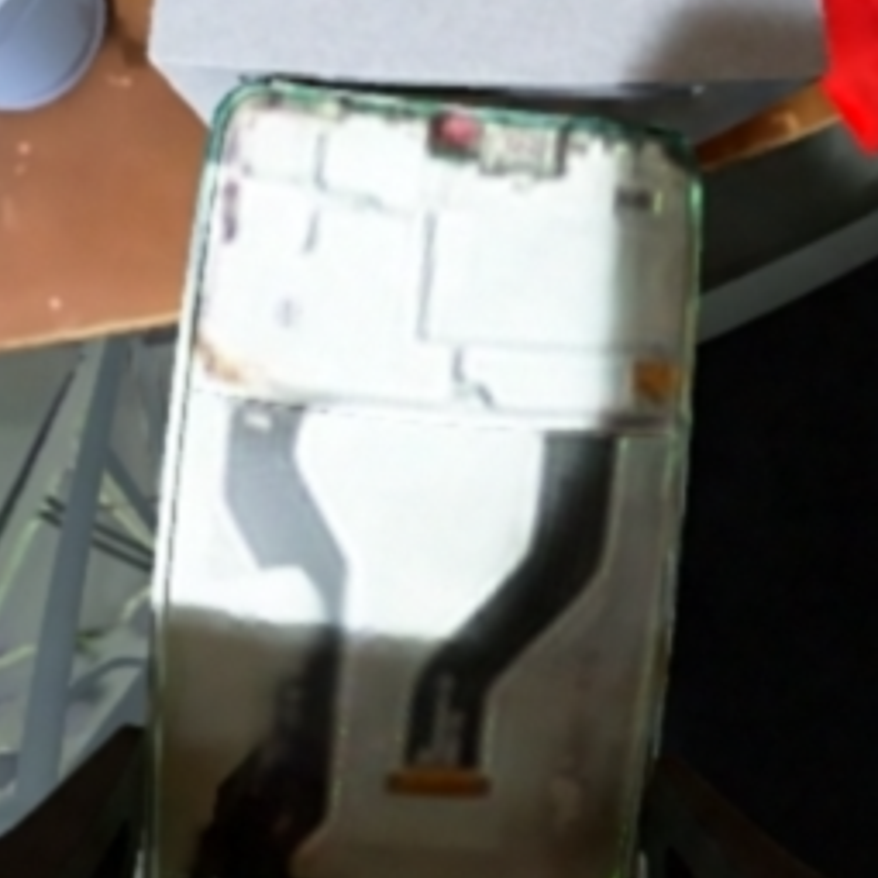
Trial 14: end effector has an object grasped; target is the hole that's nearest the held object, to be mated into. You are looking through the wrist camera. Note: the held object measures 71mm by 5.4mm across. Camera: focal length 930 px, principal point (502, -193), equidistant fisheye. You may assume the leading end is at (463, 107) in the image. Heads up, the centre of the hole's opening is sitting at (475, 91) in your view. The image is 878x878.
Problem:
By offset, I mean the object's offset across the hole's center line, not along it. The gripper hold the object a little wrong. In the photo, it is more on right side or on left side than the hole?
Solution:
Left side
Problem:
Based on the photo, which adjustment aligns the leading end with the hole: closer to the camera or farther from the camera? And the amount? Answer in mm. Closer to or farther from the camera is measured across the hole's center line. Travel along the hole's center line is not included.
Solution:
Can't tell exactly from this view: probably between 5 mm farther and 16 mm farther. A closer look or another angle would help.
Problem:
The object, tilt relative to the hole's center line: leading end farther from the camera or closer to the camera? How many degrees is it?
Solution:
0.1° farther
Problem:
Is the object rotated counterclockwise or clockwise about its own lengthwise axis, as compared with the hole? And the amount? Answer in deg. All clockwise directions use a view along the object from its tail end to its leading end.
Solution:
0.6° counterclockwise
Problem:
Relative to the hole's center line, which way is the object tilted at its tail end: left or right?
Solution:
Left
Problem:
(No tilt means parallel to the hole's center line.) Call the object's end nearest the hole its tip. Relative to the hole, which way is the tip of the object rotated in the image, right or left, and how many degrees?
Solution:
Right, 5.2 degrees
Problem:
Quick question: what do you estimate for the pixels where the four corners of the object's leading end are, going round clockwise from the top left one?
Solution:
(243, 73), (680, 123), (670, 129), (248, 82)
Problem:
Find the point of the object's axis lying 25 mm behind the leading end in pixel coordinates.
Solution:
(447, 278)
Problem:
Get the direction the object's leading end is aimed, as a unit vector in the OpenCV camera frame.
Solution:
[0.08, -0.86, 0.50]
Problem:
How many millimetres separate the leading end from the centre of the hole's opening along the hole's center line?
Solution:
4 mm
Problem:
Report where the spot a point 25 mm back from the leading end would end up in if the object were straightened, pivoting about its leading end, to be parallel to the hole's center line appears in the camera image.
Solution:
(463, 278)
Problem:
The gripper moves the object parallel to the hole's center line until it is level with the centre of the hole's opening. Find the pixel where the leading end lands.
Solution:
(463, 81)
